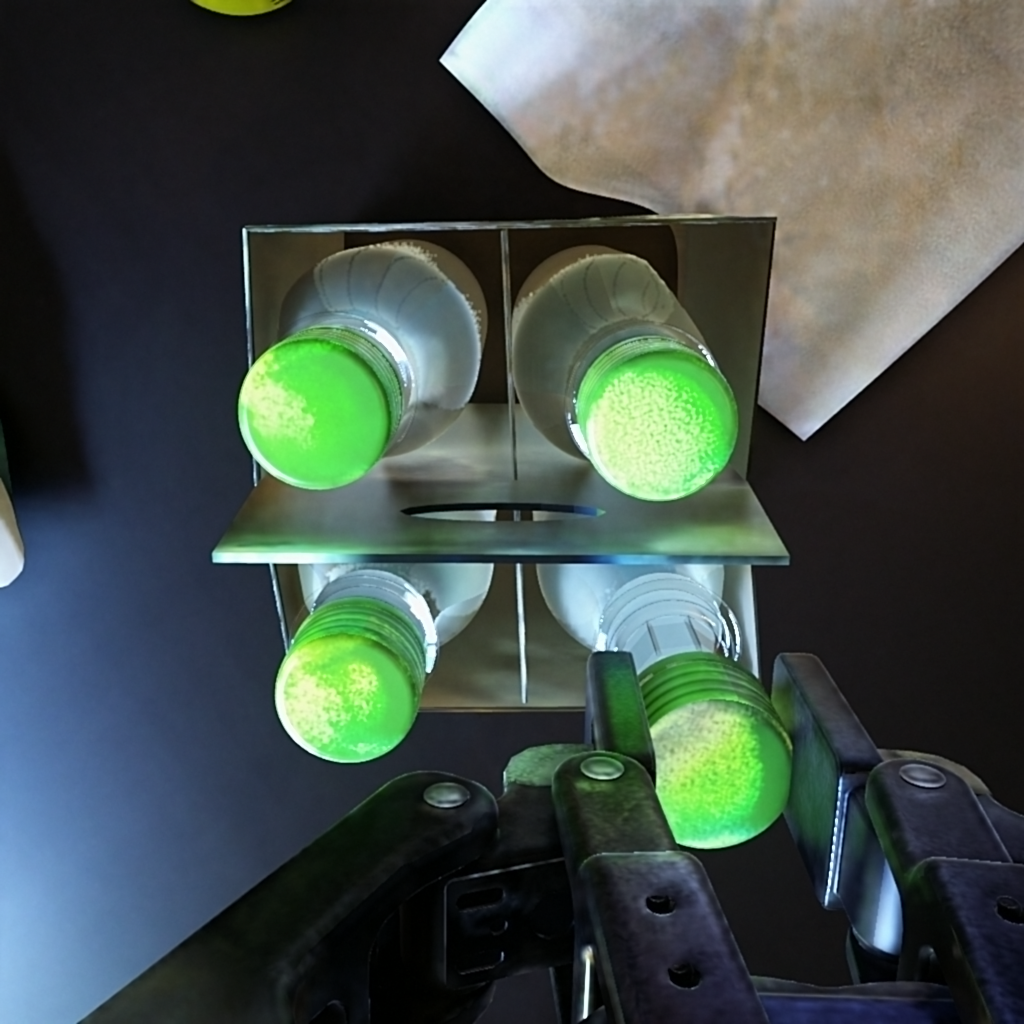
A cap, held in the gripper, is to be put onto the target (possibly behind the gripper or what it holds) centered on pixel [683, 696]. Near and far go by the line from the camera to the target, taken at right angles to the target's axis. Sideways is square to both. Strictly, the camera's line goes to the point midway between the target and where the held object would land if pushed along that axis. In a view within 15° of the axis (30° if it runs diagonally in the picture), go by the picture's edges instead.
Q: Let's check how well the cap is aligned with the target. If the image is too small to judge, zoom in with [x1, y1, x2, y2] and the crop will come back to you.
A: [580, 570, 850, 840]
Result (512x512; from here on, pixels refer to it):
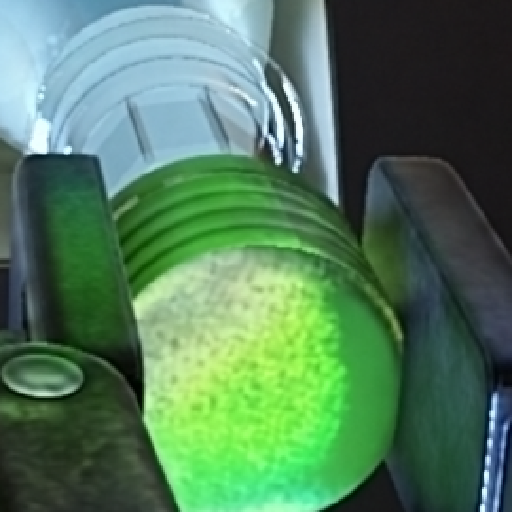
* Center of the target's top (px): [197, 240]
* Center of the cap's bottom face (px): [214, 289]
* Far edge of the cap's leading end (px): [258, 413]
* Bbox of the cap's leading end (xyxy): [66, 151, 361, 420]
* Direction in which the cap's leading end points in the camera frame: [-0.01, -0.27, 0.96]
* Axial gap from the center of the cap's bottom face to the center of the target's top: 13.3 mm
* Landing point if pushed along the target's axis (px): [190, 222]
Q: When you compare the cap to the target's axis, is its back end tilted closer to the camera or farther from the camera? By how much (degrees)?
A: 0°
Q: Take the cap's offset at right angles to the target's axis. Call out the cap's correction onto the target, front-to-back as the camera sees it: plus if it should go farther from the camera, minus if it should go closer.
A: +2.0 mm
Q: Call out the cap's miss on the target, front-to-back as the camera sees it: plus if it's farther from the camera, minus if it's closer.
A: -2.0 mm
